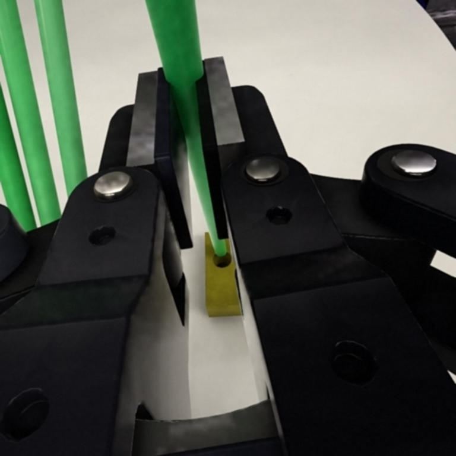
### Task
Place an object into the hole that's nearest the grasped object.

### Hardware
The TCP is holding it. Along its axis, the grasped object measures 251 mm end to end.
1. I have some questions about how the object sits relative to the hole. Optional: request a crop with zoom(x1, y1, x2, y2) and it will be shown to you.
zoom(170, 210, 270, 310)
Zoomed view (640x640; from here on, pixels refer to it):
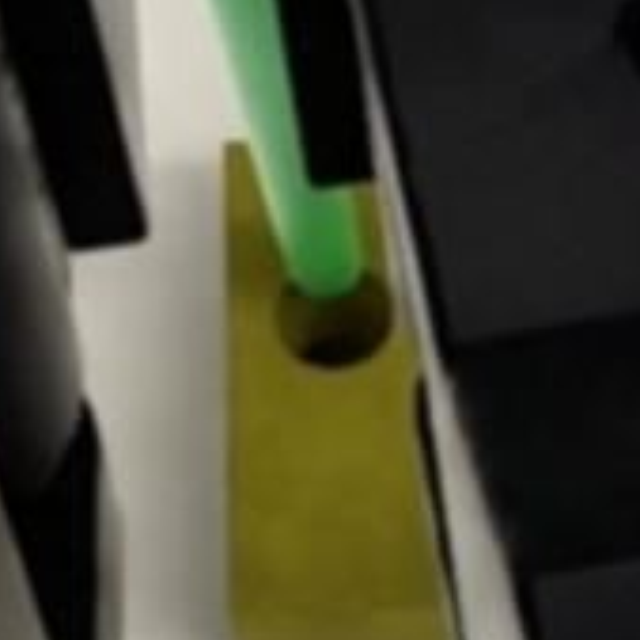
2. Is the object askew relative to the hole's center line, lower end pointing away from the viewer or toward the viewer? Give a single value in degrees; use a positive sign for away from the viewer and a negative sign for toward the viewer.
+15
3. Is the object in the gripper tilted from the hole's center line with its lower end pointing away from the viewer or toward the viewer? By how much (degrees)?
Away, 15°
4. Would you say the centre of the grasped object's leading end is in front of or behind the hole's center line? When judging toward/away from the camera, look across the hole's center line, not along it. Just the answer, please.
Behind
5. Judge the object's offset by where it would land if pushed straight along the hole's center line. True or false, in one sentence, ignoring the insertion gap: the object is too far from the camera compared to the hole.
True, it is too far from the camera.
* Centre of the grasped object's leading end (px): (325, 262)
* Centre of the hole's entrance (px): (333, 315)
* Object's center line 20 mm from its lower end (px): (318, 222)
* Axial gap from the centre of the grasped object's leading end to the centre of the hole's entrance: 5.0 mm
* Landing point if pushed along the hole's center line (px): (328, 282)
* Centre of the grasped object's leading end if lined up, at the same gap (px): (331, 295)
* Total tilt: 15°
